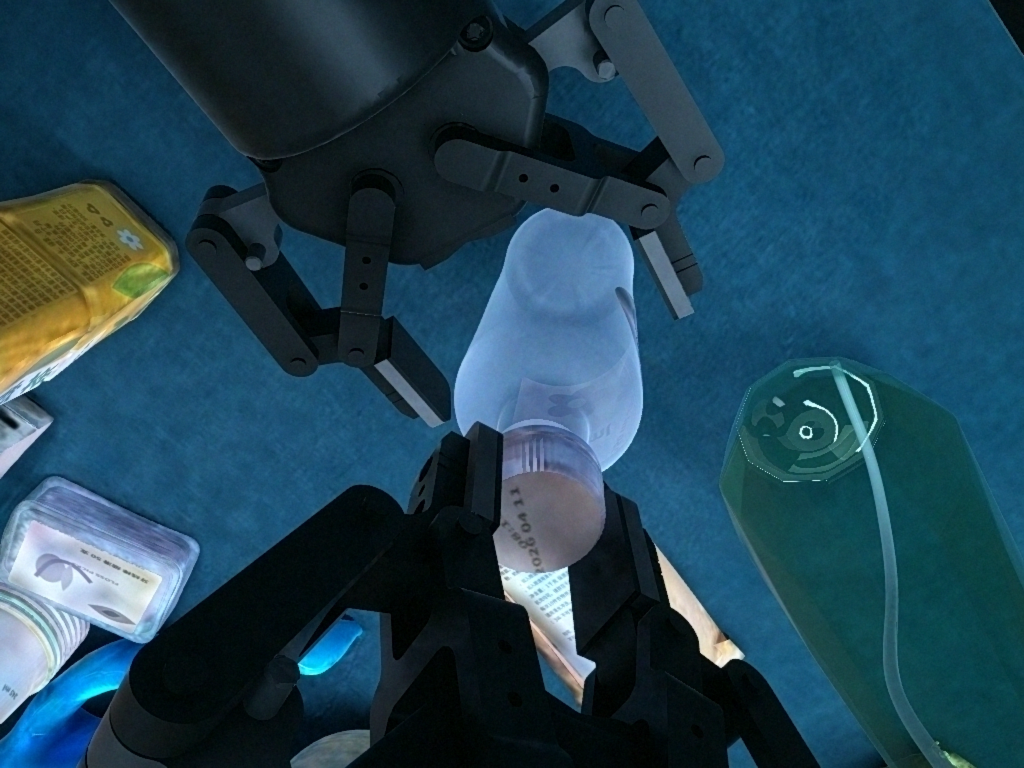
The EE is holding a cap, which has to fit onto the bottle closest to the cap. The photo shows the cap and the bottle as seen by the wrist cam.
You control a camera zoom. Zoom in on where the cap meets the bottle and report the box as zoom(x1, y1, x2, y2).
zoom(450, 370, 650, 570)
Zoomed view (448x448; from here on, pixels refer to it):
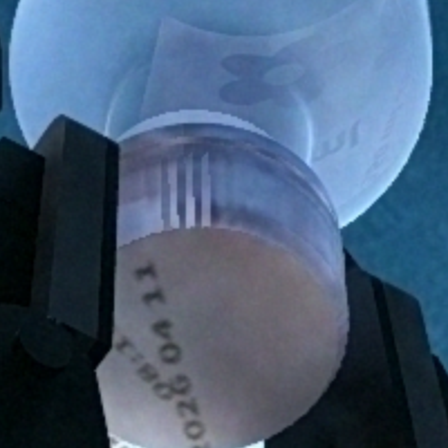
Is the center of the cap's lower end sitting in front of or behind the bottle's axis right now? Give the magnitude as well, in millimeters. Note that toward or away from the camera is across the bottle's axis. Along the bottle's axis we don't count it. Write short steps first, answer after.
Leading end at (194,247), bottle at (197,206)
Gap along the axis ≈ 5.8 mm
Pushed straight on, it lands at (196,221)
Its miss has a component of 14.9 px away from the viewer
Scale that way ≈ 7.47 px/mm
Offset = 14.9 / 7.47 = 2.0 mm
Answer: Behind, 2.0 mm
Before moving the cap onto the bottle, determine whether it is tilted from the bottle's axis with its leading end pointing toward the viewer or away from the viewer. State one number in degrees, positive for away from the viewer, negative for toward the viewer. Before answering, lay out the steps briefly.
Leading end at (194,247)
10 mm back along its center line: (198,300)
If it were straight, that would be at (189,297)
The difference has a component of 2.8 px away from the viewer
At about 7.83 px/mm, that's 2.8 / 7.83 = 0.4 mm
Its tail end leans asin(0.4 / 10) = 2° that way, so its leading end points toward the viewer
Answer: -2
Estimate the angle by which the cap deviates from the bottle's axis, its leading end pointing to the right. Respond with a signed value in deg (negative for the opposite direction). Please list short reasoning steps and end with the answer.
Leading end at (194,247)
10 mm back along its center line: (198,300)
If it were straight, that would be at (189,297)
The difference has a component of 9.8 px to the right
At about 9.31 px/mm, that's 9.8 / 9.31 = 1.1 mm
Its tail end leans asin(1.1 / 10) = 6° that way, so its leading end points to the left
Answer: -6
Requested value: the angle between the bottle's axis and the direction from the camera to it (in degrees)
31°
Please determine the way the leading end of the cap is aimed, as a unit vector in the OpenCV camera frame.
[-0.02, -0.46, 0.89]
